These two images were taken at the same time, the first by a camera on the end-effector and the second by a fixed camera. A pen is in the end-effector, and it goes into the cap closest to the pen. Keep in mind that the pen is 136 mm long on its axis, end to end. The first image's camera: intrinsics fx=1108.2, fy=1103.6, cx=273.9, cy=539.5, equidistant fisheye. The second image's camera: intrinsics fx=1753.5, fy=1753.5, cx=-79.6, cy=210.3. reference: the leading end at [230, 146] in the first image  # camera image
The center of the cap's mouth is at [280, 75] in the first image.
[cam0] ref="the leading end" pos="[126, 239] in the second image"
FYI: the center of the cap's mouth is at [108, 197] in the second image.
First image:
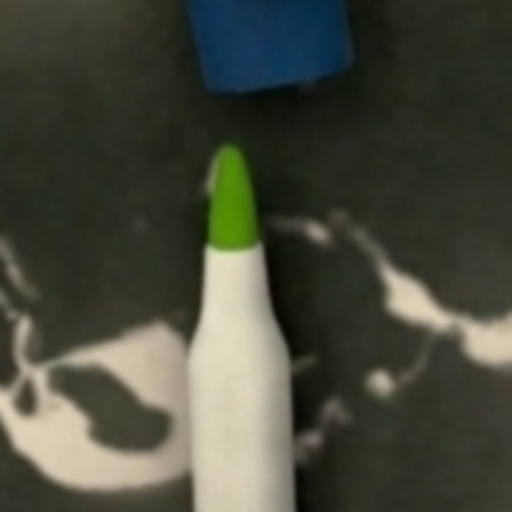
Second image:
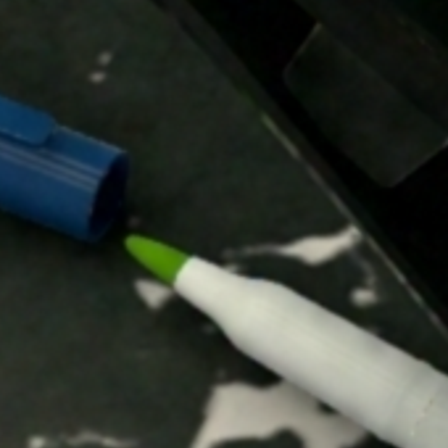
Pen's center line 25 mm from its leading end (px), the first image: [242, 447]
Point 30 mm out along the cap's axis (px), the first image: [348, 434]
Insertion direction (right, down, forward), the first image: [-0.19, -0.84, -0.51]
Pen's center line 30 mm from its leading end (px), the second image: [368, 380]
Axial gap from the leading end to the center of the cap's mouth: 4 mm
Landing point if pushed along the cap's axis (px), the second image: [89, 225]
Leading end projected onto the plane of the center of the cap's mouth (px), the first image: [217, 88]
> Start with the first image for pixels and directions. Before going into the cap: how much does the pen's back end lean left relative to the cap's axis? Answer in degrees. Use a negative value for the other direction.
+9.6
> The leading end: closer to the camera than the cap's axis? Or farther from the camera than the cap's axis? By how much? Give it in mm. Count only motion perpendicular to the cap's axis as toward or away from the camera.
Closer, 1 mm
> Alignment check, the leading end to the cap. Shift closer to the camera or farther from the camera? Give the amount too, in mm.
Farther, 1 mm
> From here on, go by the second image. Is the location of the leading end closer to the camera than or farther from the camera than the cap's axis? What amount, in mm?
Closer, 3 mm
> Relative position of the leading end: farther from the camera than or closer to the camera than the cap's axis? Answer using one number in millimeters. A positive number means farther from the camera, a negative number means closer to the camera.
-3
